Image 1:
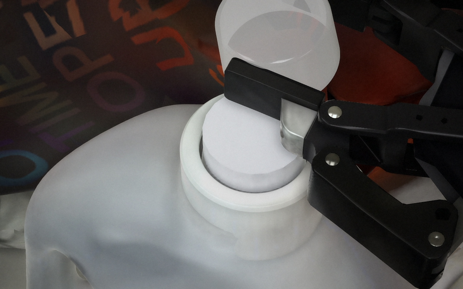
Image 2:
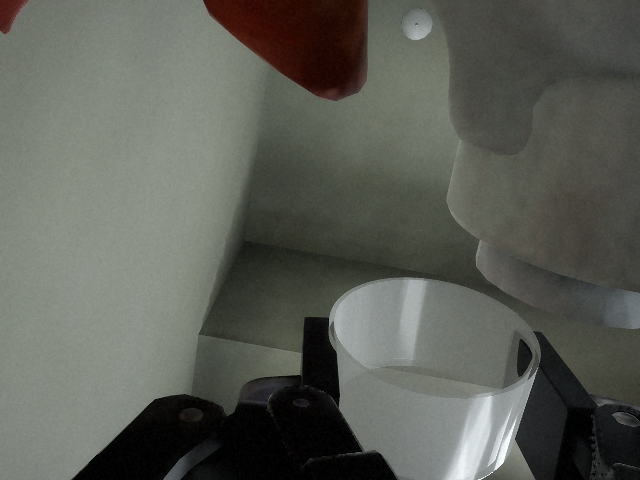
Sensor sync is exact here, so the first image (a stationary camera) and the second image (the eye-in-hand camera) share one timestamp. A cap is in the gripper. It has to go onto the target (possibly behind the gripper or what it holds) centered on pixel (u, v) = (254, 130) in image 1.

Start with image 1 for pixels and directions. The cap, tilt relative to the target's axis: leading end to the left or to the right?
right
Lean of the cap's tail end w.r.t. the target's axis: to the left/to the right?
left
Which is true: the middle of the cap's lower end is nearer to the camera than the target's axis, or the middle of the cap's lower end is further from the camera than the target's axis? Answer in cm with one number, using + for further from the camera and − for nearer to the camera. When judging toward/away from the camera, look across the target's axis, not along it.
+2.43
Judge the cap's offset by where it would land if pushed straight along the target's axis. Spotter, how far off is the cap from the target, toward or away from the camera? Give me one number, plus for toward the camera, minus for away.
-24.3 mm
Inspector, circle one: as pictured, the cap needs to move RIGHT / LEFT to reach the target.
Left
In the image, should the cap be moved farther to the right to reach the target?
No
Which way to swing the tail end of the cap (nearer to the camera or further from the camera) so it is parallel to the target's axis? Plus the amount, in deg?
2 degrees further
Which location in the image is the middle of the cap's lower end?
(280, 56)
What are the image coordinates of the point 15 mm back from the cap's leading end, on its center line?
(276, 34)
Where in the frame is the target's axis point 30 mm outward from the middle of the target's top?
(255, 84)
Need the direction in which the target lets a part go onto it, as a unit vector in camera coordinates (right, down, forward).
[0.00, 0.56, 0.83]
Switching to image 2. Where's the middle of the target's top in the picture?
(569, 282)
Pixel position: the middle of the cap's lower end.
(433, 329)
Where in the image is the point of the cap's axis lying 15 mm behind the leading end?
(423, 384)
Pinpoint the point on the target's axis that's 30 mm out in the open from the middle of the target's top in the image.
(531, 401)
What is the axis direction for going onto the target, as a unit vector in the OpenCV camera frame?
[0.16, -0.92, -0.35]
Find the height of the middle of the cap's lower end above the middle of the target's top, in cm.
1.58
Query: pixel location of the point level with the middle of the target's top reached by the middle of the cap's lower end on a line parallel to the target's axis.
(449, 263)
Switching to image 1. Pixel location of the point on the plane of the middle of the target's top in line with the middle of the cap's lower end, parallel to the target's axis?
(279, 80)
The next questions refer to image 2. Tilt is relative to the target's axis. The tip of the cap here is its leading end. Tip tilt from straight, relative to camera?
7° toward the camera.
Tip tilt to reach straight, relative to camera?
7° away from the camera.
